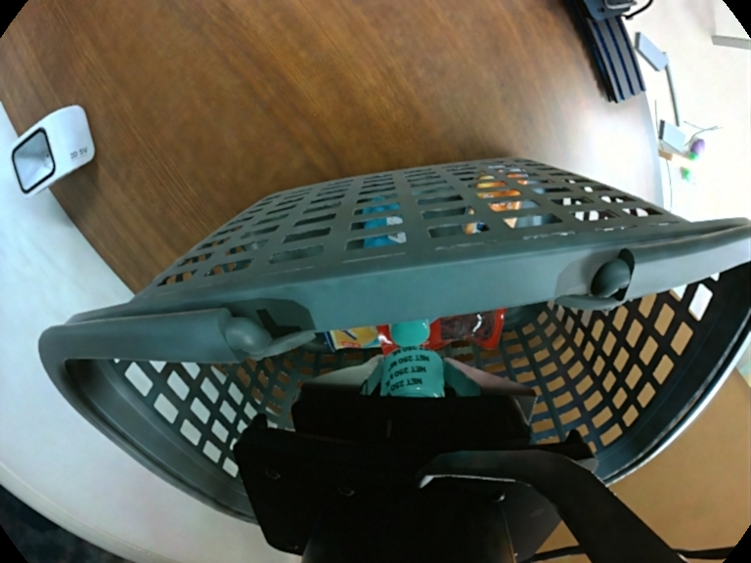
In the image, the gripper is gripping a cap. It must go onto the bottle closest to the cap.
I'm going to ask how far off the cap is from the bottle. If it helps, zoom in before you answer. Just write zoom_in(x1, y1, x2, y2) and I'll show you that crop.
zoom_in(350, 290, 490, 430)
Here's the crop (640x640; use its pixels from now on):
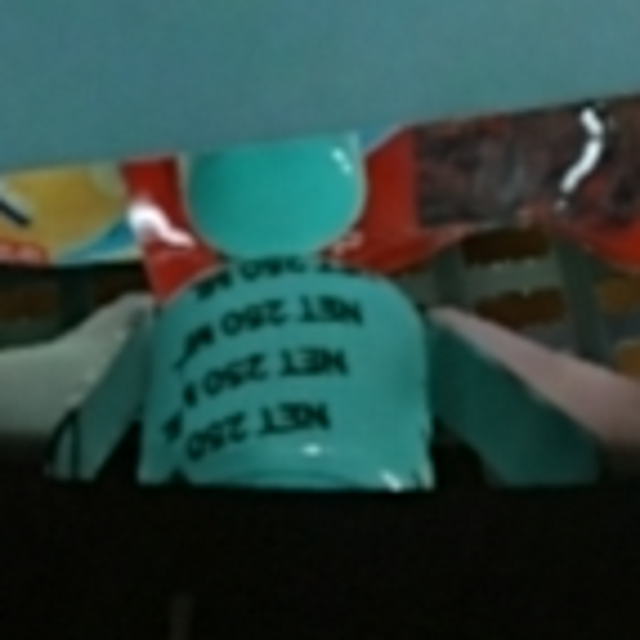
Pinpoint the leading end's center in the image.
[287, 342]
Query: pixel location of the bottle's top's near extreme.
[267, 136]
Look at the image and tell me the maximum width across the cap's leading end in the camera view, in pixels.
273
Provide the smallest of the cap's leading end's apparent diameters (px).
176
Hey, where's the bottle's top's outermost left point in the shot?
[185, 214]
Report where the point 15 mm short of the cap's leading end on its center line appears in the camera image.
[285, 440]
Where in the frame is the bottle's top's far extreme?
[282, 263]
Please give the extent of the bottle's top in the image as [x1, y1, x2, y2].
[185, 135, 364, 264]
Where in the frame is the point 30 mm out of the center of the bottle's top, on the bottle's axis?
[296, 378]
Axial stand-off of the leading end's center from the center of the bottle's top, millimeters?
24 mm
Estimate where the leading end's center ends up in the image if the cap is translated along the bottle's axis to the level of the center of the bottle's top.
[270, 203]
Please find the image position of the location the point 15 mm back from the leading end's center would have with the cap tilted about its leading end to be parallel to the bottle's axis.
[298, 441]
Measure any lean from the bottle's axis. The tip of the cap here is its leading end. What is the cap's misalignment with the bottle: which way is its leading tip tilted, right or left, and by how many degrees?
Right, 5.3 degrees
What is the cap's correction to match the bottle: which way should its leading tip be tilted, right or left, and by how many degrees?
Left, 5.3 degrees
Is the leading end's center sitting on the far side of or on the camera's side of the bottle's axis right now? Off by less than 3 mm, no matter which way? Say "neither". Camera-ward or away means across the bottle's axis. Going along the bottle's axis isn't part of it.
neither
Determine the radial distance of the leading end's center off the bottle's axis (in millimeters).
1
